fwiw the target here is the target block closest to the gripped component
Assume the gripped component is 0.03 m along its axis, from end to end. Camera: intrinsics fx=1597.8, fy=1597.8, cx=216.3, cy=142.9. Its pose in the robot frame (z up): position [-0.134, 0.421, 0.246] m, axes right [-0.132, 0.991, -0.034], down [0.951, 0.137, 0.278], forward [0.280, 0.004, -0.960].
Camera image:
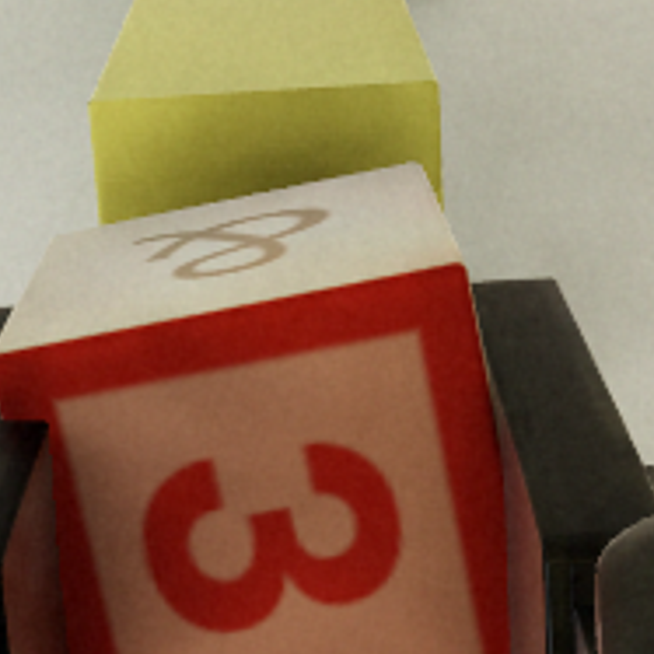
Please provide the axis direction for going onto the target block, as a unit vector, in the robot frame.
[0.00, 0.00, -1.00]
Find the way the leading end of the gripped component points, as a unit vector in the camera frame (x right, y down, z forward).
[0.03, -0.19, 0.98]
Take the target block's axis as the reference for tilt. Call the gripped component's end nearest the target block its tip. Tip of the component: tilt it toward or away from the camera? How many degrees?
Toward, 5°
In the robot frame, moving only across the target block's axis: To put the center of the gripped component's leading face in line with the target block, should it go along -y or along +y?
-y
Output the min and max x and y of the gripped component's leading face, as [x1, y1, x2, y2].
[48, 158, 490, 578]
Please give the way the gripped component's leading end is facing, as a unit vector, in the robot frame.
[0.09, 0.01, -1.00]
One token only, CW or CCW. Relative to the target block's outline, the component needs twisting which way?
CW
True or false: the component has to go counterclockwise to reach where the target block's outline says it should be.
False.
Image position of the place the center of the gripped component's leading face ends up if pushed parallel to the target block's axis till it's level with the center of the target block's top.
(272, 344)
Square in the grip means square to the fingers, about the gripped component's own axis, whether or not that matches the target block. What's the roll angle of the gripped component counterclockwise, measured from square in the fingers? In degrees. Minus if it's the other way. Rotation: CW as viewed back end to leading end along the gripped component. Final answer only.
8
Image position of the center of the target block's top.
(272, 257)
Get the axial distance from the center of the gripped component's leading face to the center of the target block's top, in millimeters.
6
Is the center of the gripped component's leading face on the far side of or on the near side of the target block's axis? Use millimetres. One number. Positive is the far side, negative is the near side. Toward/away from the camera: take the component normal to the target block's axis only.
8
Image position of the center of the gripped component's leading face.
(272, 374)
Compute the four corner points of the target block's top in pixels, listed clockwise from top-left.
(84, 99), (441, 78), (452, 407), (115, 424)
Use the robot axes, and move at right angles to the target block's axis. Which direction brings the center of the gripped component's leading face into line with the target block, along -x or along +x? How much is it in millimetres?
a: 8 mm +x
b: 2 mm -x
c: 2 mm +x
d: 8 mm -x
d
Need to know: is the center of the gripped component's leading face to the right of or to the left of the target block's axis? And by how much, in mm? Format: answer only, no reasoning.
0 mm
